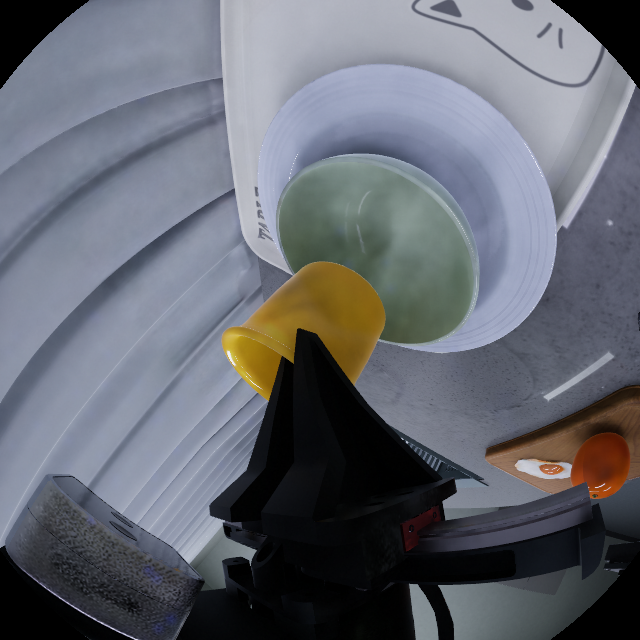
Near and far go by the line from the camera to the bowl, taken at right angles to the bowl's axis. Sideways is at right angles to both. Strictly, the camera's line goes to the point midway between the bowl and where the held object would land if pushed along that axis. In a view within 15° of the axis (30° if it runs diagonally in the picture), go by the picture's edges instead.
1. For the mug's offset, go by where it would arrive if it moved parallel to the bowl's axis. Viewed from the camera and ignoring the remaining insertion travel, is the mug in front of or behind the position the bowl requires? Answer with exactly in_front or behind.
behind
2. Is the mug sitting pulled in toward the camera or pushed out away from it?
Pushed out away from the camera, 30.2 mm.
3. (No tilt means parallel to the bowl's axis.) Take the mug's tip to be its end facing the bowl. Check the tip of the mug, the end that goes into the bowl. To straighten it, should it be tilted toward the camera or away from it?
Toward the camera
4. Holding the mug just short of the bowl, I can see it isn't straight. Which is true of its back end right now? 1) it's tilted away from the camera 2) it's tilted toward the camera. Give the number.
2
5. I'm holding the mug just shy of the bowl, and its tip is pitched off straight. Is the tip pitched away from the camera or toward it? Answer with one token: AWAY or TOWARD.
AWAY
